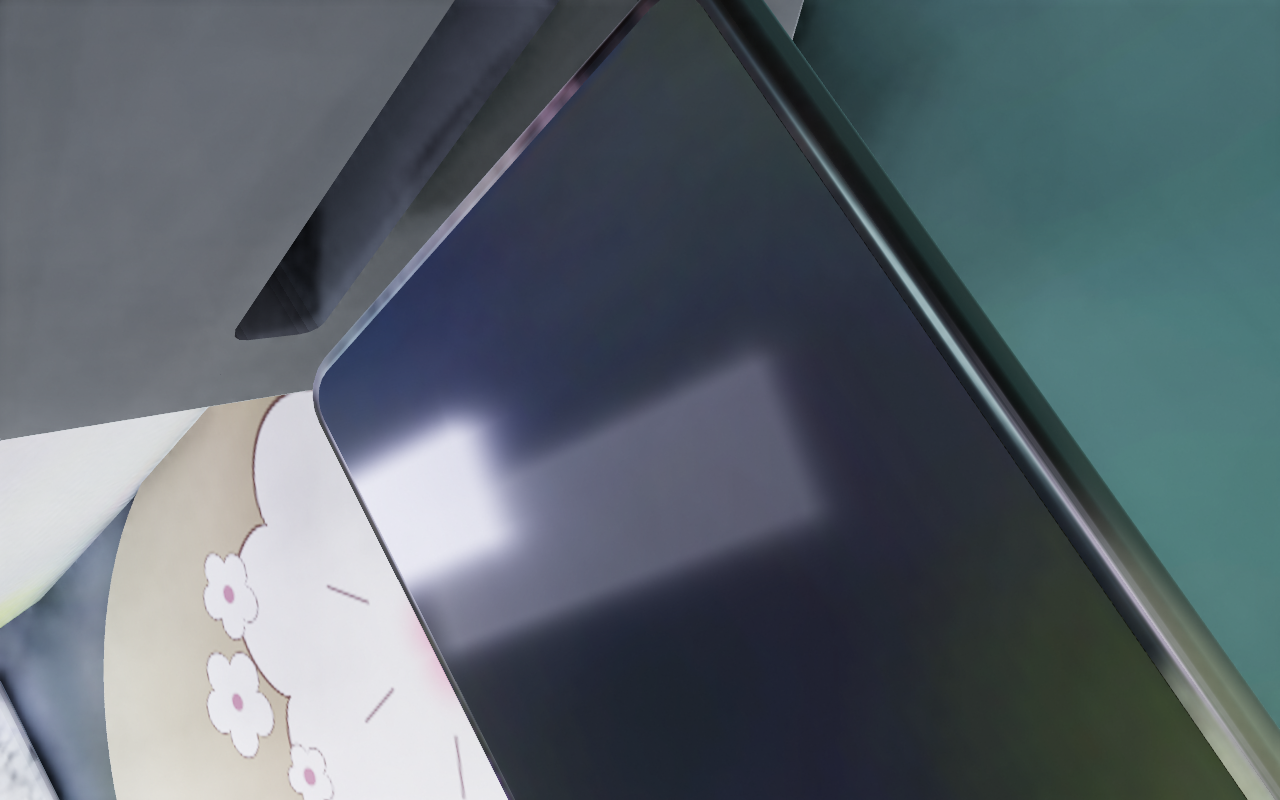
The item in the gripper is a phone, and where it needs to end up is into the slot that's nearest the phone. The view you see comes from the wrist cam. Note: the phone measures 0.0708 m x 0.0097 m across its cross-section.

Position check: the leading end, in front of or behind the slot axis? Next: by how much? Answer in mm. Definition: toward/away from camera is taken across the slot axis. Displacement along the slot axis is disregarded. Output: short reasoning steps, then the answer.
Leading end at [489, 196], slot at [416, 132]
Gap along the axis ≈ 13.6 mm
Pushed straight in, it lands at [426, 104]
Its miss has a component of 18.3 px toward the viewer
Scale that way ≈ 4.98 px/mm
Offset = 18.3 / 4.98 = 3.7 mm
Answer: In front, 3.7 mm
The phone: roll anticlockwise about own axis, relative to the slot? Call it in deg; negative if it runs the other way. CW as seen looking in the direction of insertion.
-2
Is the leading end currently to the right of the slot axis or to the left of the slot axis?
Right
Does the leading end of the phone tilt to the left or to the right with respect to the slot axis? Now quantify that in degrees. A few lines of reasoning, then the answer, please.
Leading end at [489, 196]
50 mm back along its center line: [728, 605]
If it were straight, that would be at [756, 587]
The difference has a component of 32.8 px to the left
At about 10.43 px/mm, that's 32.8 / 10.43 = 3.1 mm
Its rear end leans asin(3.1 / 50) = 4° that way, so its leading end points to the right
Answer: Right, 4°
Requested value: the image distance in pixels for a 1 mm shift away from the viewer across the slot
4.8
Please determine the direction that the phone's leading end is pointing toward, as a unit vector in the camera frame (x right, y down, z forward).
[-0.49, -0.83, 0.27]
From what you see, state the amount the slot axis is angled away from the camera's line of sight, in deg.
58°
